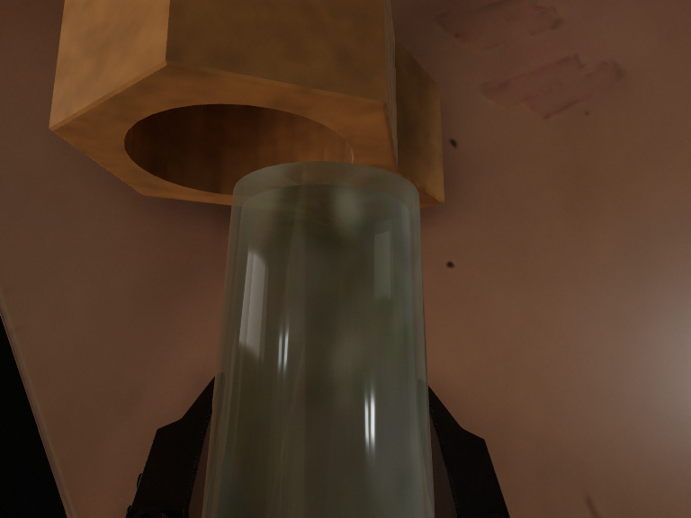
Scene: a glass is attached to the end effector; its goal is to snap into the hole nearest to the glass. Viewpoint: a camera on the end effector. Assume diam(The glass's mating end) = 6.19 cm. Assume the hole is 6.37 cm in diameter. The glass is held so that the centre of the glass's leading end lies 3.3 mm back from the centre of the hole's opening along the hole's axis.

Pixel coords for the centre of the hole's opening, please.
(242, 158)
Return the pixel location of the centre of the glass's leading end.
(326, 198)
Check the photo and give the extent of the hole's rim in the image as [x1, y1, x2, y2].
[124, 104, 353, 196]
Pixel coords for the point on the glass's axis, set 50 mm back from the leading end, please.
(322, 353)
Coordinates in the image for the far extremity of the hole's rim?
(248, 196)
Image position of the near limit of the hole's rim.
(233, 104)
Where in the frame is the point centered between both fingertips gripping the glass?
(321, 378)
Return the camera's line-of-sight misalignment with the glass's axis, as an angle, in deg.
70°
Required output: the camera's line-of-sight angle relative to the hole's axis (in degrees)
67°
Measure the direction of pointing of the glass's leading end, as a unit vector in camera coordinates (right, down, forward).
[0.02, -0.97, 0.25]
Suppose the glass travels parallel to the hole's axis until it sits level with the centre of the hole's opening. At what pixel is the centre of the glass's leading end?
(326, 188)
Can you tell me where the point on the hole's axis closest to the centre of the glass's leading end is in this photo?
(241, 169)
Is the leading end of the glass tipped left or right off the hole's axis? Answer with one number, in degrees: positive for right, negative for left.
1
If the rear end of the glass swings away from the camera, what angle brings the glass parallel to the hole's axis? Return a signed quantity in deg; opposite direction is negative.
1
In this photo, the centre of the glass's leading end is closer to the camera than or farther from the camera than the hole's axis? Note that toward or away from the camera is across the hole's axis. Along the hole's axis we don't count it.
farther
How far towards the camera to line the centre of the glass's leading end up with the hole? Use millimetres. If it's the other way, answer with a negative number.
22.6
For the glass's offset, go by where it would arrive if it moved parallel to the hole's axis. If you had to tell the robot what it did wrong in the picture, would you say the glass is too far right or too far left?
I'd say it's too far right.
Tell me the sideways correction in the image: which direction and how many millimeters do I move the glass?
Left, 25.8 mm
